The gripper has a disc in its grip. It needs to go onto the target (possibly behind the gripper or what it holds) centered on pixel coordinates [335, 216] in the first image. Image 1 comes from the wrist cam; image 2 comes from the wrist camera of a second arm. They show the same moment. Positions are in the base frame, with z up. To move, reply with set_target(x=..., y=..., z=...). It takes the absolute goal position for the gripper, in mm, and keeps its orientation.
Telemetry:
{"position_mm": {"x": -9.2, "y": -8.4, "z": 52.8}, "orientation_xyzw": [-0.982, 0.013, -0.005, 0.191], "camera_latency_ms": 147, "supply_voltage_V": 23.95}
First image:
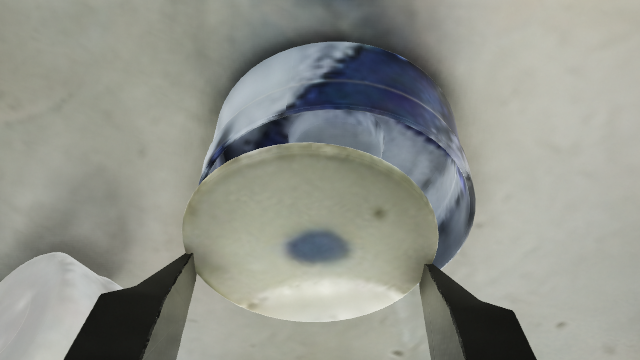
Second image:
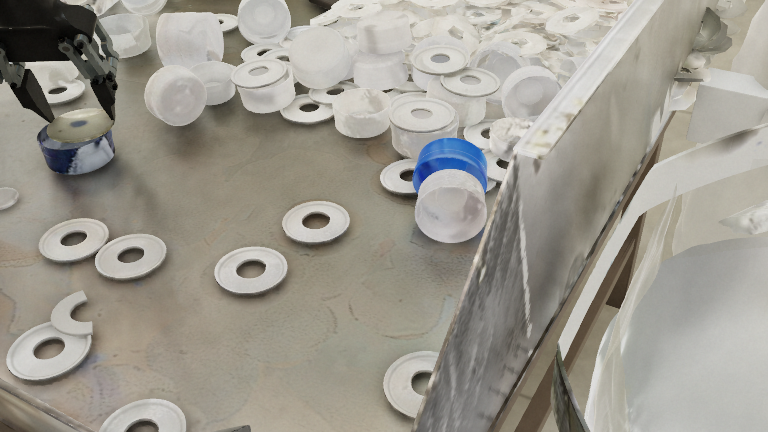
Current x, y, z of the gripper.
{"x": -9.2, "y": -8.4, "z": 52.8}
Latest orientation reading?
[-0.982, 0.013, -0.005, 0.191]
